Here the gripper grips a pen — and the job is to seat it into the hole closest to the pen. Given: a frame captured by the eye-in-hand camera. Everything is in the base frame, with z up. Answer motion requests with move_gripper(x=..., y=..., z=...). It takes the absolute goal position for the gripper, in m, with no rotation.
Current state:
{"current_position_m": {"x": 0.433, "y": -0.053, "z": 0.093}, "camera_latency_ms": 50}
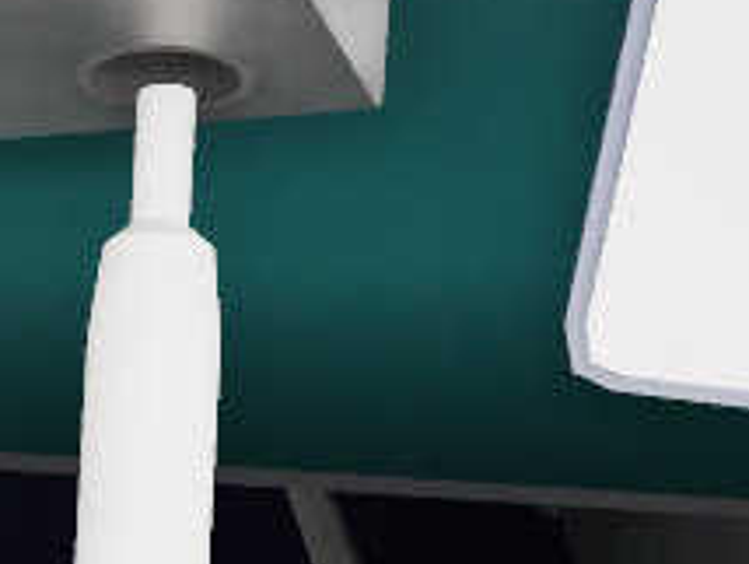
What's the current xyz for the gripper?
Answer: {"x": 0.433, "y": -0.053, "z": 0.093}
